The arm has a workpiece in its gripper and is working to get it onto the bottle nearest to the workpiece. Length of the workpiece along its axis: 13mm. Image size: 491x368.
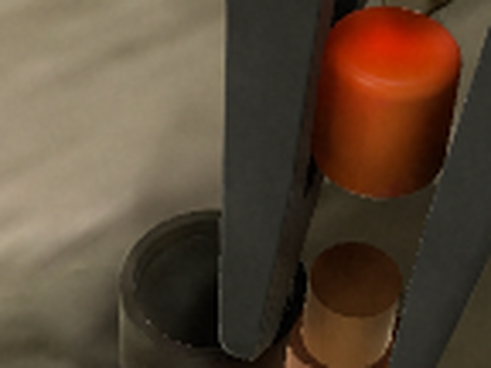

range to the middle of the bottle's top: 13.6 cm
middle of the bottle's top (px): (356, 279)
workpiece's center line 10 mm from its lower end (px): (390, 73)

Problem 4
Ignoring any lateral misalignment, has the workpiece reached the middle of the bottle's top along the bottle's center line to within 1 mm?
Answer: no
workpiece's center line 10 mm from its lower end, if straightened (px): (390, 78)

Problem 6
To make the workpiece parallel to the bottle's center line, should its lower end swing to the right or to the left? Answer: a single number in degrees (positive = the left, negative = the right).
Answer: 1
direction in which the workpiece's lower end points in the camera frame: [-0.15, 0.72, 0.68]
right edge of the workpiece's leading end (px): (444, 166)
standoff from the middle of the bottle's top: 16 mm

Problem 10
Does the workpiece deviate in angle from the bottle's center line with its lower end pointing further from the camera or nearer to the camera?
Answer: nearer

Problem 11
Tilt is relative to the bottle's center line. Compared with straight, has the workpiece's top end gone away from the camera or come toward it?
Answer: Away

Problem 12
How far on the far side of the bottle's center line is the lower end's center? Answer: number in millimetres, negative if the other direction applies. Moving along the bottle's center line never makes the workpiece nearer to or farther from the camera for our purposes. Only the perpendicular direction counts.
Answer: 2

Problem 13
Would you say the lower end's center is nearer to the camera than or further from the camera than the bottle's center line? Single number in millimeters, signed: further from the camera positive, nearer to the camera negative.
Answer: 2
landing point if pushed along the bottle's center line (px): (357, 259)
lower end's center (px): (376, 154)
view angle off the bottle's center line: 37 deg
